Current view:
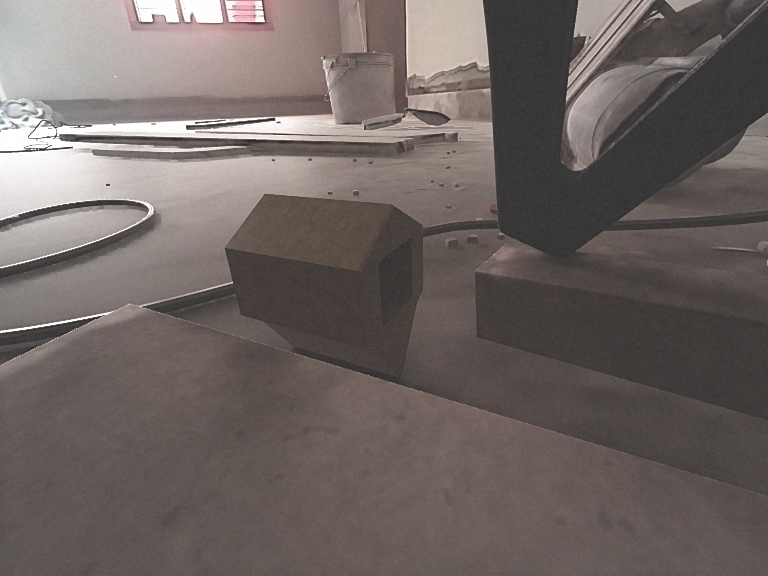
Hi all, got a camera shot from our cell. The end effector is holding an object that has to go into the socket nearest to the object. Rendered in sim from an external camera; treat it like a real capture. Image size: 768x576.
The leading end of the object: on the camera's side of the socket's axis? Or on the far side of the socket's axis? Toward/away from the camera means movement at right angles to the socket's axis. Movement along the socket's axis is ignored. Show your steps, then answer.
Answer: Leading end at (490, 288), socket at (397, 281)
Gap along the axis ≈ 21.4 mm
Pushed straight in, it lands at (401, 273)
Its miss has a component of 2.4 px away from the camera
Scale that way ≈ 1.73 px/mm
Offset = 2.4 / 1.73 = 1.4 mm
Answer: Far side

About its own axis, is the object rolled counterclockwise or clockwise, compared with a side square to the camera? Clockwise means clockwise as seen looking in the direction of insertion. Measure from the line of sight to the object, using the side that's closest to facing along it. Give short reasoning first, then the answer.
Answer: Across its leading end, its midline runs from (490, 255) to (490, 319)
Square to the camera, that would run from (498, 253) to (483, 324)
So it's rolled about 30° counterclockwise
Answer: Counterclockwise

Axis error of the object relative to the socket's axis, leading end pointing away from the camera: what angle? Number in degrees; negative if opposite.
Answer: +11

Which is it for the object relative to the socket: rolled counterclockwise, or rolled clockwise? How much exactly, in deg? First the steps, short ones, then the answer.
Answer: Across its leading end, its midline runs from (490, 255) to (490, 319)
Matched to the socket, that would run from (491, 255) to (490, 320)
So it's rolled about 2° counterclockwise
Answer: Counterclockwise, 2°

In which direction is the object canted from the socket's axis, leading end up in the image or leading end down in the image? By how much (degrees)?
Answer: Up, 2°

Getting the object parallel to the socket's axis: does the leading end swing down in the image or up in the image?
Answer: Down
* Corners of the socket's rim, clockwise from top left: (378, 262), (411, 237), (412, 296), (382, 328)
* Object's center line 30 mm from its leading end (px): (656, 322)
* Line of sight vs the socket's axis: 66°
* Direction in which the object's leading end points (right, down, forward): [-0.78, -0.19, 0.60]
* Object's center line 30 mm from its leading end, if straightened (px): (655, 316)
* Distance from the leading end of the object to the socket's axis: 2.3 mm
